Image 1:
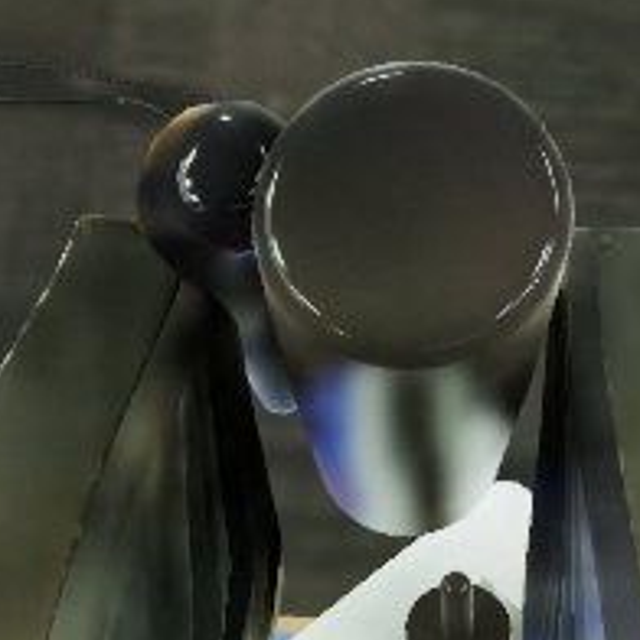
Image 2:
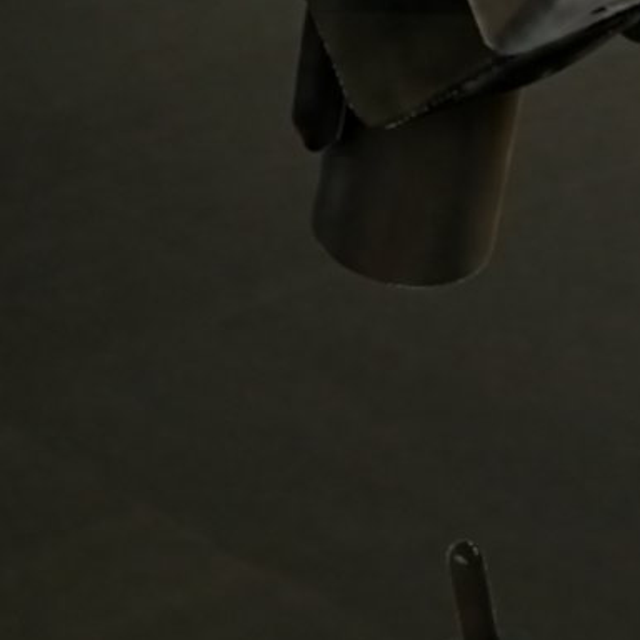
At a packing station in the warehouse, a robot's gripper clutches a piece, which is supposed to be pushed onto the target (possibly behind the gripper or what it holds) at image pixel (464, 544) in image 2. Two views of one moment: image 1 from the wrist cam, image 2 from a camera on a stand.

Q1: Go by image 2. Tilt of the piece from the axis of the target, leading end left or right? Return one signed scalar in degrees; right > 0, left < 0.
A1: -9
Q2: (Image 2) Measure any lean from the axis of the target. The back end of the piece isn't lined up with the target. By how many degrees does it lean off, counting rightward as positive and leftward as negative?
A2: +9°
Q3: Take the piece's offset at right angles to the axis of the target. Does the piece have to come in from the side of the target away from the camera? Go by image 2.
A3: No
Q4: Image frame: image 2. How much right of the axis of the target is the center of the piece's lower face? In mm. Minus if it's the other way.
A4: -4.0
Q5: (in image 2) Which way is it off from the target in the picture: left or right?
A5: Left
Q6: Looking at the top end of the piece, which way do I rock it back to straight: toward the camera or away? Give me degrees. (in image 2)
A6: Away from the camera, 9°
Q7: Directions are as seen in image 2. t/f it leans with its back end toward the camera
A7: true
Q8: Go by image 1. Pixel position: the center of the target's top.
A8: [456, 582]
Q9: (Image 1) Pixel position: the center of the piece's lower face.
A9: [407, 445]
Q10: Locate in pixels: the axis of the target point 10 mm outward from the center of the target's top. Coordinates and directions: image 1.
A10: [459, 541]
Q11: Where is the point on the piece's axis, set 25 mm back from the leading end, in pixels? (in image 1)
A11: [407, 366]
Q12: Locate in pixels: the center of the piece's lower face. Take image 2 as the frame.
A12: [401, 236]
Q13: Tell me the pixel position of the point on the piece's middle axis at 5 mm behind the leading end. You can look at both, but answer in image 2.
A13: [412, 174]
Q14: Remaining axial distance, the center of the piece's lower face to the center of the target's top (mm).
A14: 24.5 mm
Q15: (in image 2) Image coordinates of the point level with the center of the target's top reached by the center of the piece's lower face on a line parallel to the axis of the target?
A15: [408, 554]
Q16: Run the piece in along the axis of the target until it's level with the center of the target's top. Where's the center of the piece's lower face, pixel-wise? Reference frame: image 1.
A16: [409, 561]
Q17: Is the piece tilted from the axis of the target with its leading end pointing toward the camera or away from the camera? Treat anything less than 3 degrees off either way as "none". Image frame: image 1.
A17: Away
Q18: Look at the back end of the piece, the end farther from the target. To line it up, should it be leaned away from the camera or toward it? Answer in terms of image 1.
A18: Away
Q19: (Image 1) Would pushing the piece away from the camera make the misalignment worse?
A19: Yes
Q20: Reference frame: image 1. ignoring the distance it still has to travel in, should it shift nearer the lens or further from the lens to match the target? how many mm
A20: nearer the lens, 1.7 mm
